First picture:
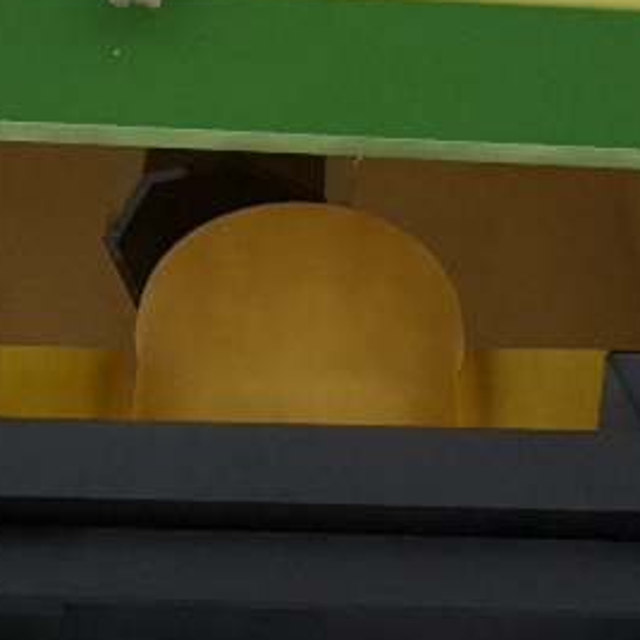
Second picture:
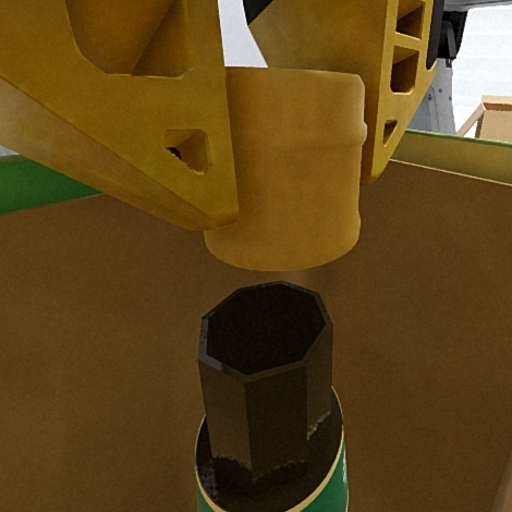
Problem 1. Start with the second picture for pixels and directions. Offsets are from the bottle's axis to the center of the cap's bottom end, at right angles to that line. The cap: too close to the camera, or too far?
Too far
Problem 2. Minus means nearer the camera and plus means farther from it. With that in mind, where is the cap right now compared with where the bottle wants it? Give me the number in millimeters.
+8.9 mm
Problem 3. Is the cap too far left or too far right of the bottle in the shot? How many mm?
Right, 4.7 mm
